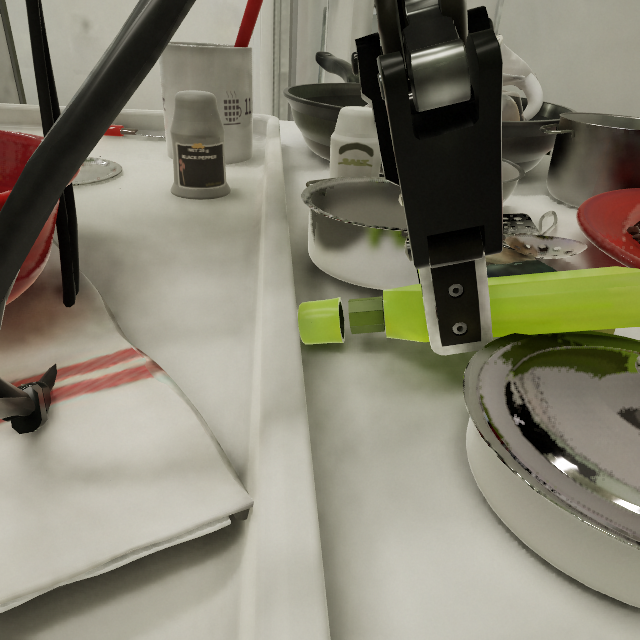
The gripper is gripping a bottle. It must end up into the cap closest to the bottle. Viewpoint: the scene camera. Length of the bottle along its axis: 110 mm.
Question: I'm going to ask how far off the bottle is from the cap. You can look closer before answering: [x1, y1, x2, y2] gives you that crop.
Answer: [330, 230, 460, 360]
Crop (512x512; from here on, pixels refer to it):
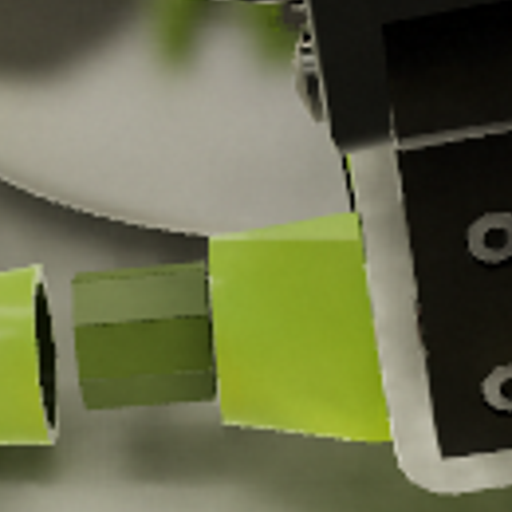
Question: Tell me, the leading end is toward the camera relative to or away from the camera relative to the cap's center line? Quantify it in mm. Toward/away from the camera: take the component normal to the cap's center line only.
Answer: Unclear from this view: somewhere between 10 mm toward and 6 mm away. A closer look or another angle would help.
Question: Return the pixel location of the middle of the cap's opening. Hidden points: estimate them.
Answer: (46, 355)
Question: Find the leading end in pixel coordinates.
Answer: (80, 341)
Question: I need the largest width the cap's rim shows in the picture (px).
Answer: 149
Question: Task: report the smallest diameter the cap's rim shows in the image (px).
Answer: 18
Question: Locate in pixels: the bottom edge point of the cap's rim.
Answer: (52, 430)
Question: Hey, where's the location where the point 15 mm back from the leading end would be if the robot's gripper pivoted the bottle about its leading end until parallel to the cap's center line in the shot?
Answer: (224, 328)
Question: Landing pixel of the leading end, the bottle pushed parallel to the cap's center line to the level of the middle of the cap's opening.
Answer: (39, 344)
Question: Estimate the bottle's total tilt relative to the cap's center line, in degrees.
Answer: 0
